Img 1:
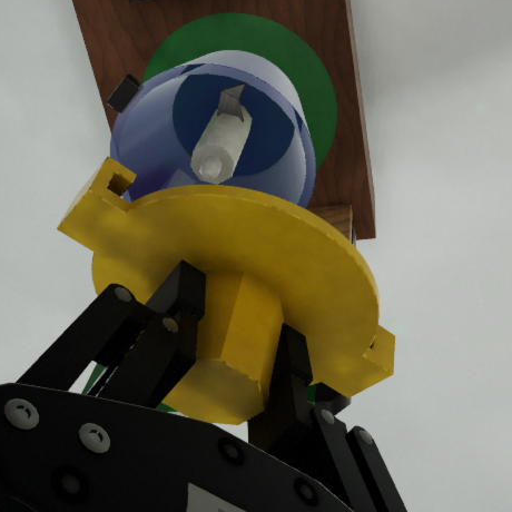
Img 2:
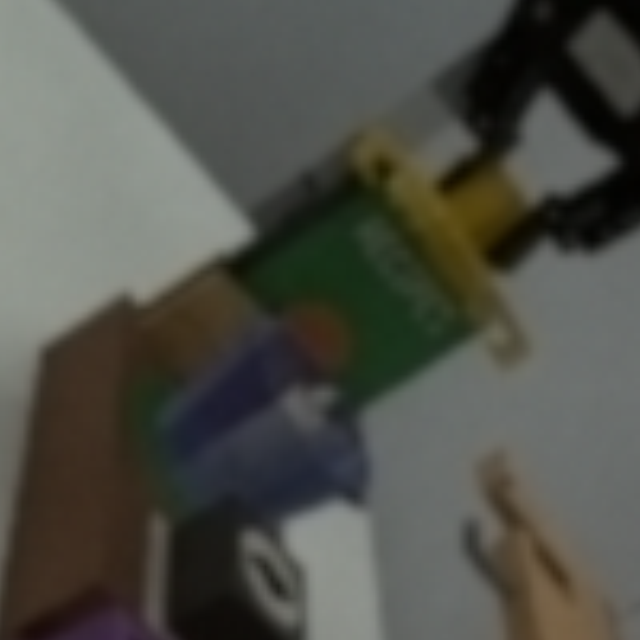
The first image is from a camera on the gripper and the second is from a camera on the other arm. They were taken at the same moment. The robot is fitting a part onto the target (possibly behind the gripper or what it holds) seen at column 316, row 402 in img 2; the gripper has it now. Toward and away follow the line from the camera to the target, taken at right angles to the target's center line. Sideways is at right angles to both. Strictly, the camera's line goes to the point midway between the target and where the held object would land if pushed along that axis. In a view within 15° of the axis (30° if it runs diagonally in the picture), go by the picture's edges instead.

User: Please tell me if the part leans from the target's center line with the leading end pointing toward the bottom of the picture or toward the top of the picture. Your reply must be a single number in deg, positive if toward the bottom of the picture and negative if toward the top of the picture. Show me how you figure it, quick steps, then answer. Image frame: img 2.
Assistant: Leading end at [425, 261]
30 mm back along its center line: [502, 205]
If it were straight, that would be at [503, 207]
The difference has a component of 2.2 px toward the top of the picture
At about 3.16 px/mm, that's 2.2 / 3.16 = 0.7 mm
Its back end leans asin(0.7 / 30) = 1° that way, so its leading end points toward the bottom of the picture
=> +1
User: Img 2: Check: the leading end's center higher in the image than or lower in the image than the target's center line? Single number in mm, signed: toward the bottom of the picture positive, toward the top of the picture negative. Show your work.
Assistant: Leading end at [425, 261], target at [316, 402]
Gap along the axis ≈ 55.9 mm
Pushed straight on, it lands at [284, 356]
Its miss has a component of 56.4 px toward the top of the picture
Scale that way ≈ 3.03 px/mm
Offset = 56.4 / 3.03 = 18.6 mm
=> -18.6
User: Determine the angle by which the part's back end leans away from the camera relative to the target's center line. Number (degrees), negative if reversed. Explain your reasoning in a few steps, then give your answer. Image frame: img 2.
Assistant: If it were straight, the part would be seen about 79° from end-on
It's seen about 93° from end-on
Its back end leans 93 - 79 = 14° further from the camera, so its leading end points nearer to the camera
=> +14
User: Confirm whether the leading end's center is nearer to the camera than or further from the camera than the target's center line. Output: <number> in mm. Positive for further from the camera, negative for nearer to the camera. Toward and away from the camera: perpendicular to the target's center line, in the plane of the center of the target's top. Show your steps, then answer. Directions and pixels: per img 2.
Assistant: Img 2: leading end at [425, 261], target at [316, 402]
Img 1: leading end at [242, 267], target at [211, 165]
Let g be the gap along the axis, d the offset away from img 2's camera, and s the offset downward in img 2
s ≈ -18.6 mm
In img 2 it looks 52.4 mm out along the axis: 0.96 g + 0.28 d = 52.4
In img 1 it looks 19.7 mm out along the axis: 0.46 g + 0.88 d + 0.1 s = 19.7
Solving: g = 56.0 mm, d = -4.8 mm
=> -4.8
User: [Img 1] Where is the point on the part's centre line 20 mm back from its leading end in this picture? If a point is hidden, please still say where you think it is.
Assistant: [224, 331]
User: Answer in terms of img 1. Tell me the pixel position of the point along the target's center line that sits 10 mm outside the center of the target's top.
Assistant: [204, 178]
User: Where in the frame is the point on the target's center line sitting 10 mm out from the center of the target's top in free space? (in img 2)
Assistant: [341, 386]
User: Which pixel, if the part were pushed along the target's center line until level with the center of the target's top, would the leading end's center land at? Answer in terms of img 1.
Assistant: [269, 173]
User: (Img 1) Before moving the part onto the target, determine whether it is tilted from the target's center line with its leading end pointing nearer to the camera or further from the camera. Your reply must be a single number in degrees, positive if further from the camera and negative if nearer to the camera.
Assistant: -15
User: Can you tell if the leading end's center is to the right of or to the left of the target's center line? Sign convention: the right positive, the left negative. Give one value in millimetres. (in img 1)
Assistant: +18.5
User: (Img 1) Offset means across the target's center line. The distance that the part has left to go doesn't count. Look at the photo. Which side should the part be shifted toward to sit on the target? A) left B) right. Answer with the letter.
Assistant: A
